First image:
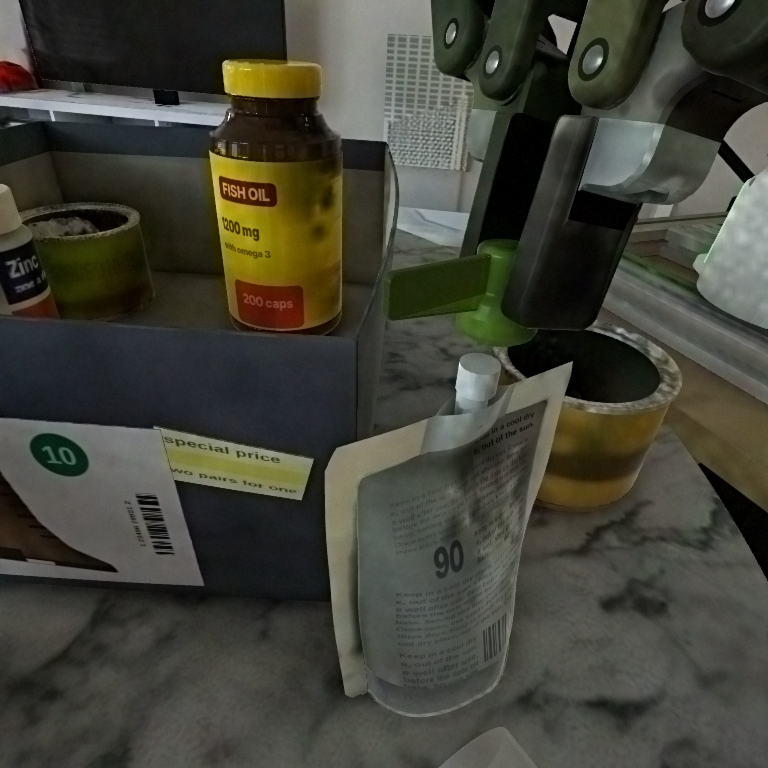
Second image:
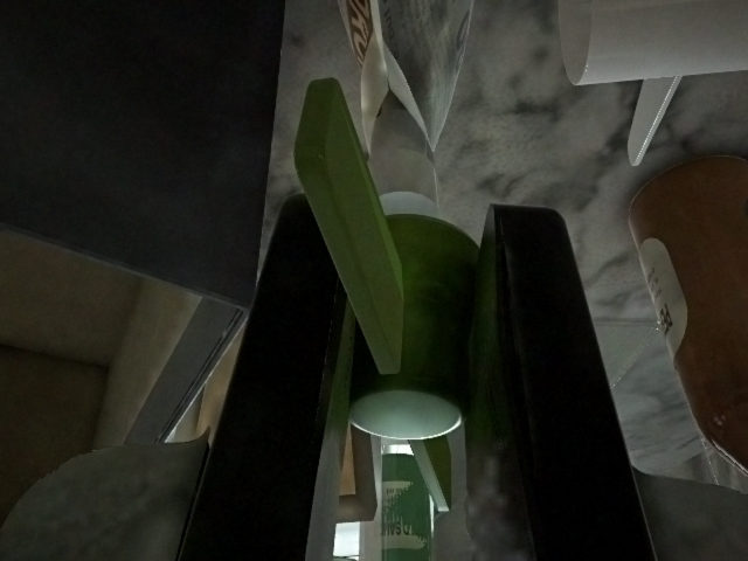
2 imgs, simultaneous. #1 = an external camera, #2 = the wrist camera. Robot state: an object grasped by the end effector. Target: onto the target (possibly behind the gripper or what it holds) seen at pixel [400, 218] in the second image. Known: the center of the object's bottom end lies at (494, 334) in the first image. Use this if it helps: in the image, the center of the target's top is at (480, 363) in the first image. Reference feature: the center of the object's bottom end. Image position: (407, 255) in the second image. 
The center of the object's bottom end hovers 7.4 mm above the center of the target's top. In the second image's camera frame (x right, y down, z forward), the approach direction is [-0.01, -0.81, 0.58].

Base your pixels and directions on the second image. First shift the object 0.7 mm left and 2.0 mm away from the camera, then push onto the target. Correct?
Not yet. Swing the object's tail end 4° right and 2° away from the camera, pivoting on its leading end. Then make that move, and slide it straight on.
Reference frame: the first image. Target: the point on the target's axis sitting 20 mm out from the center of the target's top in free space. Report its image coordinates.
(494, 283)
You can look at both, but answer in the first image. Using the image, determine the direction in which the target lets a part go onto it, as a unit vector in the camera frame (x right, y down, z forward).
[-0.05, 0.83, 0.56]
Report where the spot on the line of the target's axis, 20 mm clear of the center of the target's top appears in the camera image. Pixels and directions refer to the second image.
(406, 358)
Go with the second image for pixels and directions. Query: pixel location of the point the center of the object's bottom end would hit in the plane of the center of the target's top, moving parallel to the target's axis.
(405, 207)
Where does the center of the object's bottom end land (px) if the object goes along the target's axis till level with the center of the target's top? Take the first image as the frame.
(488, 362)
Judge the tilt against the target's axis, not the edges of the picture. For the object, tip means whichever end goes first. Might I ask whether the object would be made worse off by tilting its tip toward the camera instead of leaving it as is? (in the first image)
Yes
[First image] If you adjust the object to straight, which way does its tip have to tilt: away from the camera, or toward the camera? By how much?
Away from the camera, 5 degrees
